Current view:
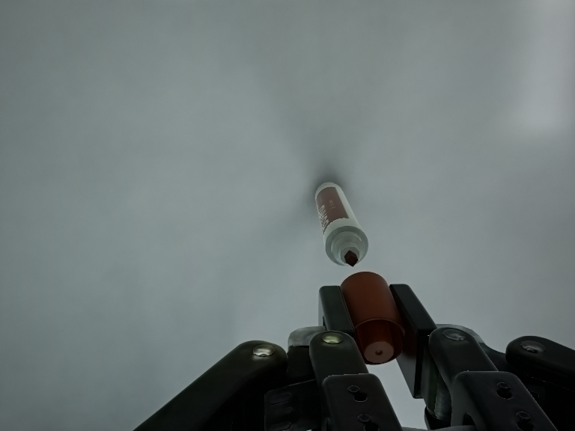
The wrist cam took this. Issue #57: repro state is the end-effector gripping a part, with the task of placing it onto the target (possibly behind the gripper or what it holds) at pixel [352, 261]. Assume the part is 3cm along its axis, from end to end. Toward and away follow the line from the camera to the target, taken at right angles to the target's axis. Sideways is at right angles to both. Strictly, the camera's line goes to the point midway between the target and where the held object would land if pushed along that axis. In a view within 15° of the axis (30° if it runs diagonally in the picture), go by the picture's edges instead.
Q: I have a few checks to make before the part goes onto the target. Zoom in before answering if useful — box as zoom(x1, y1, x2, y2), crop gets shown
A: zoom(300, 250, 440, 390)
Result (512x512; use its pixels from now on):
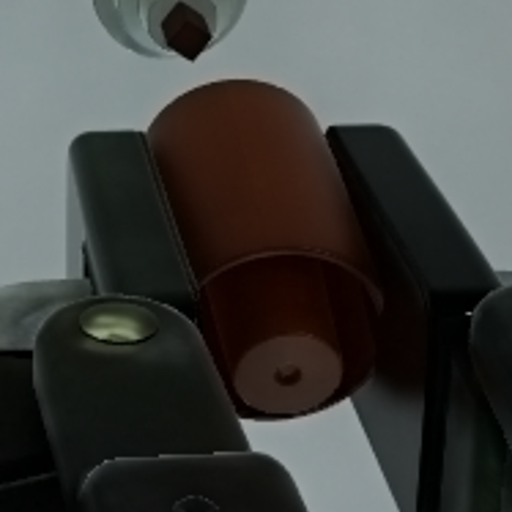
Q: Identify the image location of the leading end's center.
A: (231, 154)
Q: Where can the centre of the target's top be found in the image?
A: (189, 42)
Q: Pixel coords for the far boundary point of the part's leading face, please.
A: (256, 223)
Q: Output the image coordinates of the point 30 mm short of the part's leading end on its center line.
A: (287, 373)
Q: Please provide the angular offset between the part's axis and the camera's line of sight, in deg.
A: 38 degrees
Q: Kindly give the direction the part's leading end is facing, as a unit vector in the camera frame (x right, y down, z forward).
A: [-0.01, -0.46, 0.89]
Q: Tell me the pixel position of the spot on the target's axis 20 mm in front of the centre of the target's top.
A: (217, 120)
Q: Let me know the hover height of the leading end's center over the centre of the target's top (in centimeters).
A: 1.1 cm
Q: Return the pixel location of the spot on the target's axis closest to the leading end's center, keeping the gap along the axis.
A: (203, 81)
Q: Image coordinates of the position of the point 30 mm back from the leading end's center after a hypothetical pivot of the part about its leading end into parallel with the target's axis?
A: (286, 310)
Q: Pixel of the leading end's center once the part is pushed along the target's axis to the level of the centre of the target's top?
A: (216, 111)
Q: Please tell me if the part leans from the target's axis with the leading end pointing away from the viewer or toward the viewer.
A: toward
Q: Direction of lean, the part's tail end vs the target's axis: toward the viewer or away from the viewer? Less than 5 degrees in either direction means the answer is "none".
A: away
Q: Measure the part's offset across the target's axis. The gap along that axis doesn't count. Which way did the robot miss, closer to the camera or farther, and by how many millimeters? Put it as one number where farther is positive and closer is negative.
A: +8 mm
